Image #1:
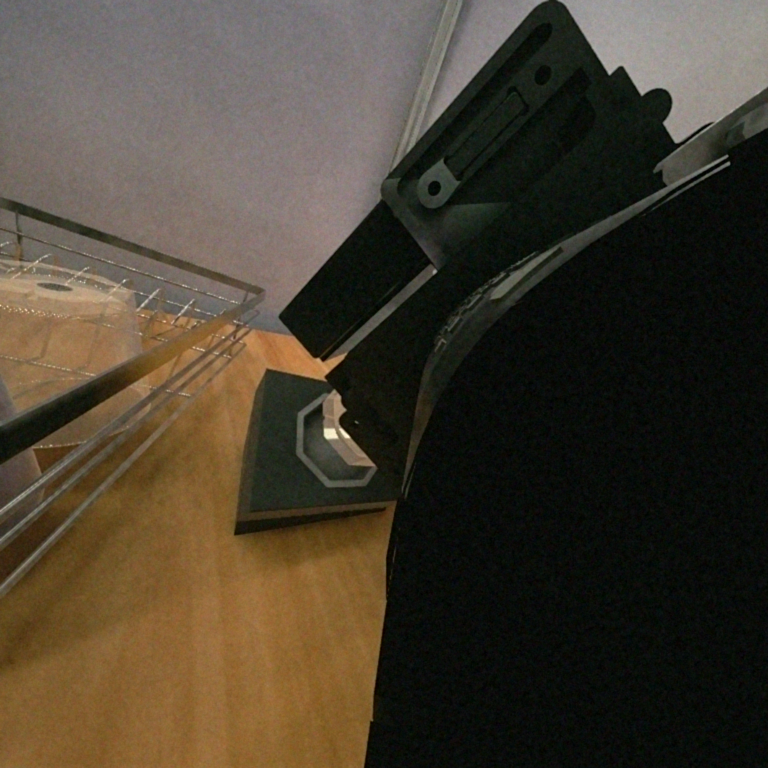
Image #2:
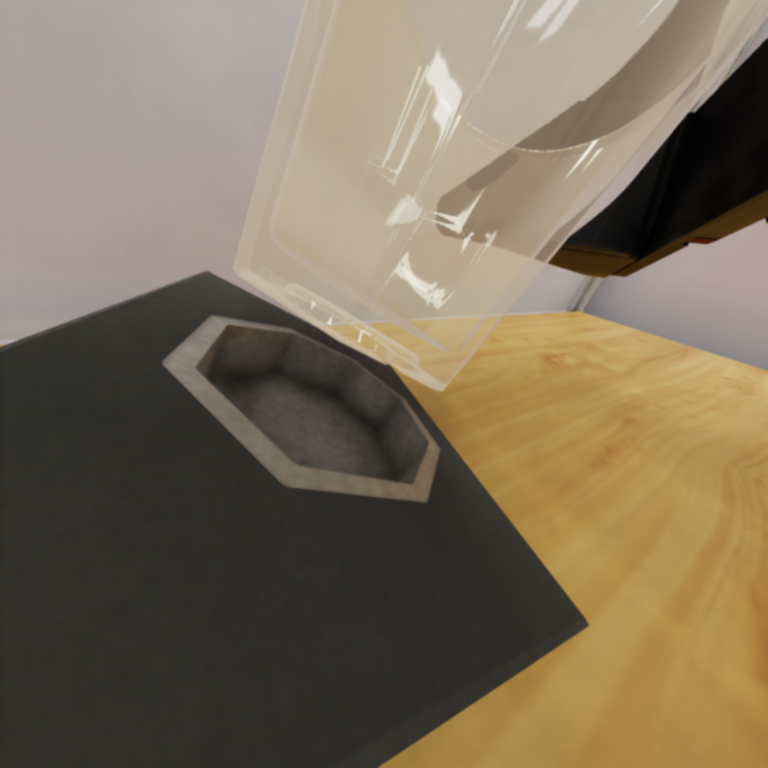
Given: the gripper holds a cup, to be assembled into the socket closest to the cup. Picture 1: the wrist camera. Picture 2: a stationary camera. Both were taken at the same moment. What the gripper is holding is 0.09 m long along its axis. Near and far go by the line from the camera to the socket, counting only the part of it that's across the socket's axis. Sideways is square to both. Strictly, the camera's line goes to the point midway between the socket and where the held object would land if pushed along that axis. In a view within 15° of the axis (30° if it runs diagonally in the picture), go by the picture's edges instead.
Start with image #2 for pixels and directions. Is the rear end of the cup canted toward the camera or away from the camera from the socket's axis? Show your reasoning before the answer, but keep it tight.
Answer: Leading end at (354, 332)
50 mm back along its center line: (447, 163)
If it were straight, that would be at (459, 157)
The difference has a component of 12.2 px away from the camera
At about 2.55 px/mm, that's 12.2 / 2.55 = 4.8 mm
Its rear end leans asin(4.8 / 50) = 6° that way, so its leading end points toward the camera
Answer: away
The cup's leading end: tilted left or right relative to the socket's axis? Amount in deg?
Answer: right, 2 degrees
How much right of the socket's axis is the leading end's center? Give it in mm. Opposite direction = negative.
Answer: -4.5
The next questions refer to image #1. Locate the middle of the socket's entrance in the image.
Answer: (344, 437)
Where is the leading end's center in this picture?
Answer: (358, 425)
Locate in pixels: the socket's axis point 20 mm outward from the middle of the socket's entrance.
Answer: (356, 427)
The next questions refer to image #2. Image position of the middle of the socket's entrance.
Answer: (337, 388)
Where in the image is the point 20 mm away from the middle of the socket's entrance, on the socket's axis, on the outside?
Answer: (370, 335)
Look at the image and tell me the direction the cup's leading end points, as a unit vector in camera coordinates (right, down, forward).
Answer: [-0.51, 0.84, 0.20]
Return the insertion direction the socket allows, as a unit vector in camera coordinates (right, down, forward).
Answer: [-0.55, 0.79, 0.28]
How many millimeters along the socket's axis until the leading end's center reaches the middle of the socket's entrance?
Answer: 17.6 mm
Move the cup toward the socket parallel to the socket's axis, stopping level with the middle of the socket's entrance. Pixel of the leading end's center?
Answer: (326, 379)
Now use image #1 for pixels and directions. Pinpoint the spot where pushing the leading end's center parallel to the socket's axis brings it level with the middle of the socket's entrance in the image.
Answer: (348, 433)
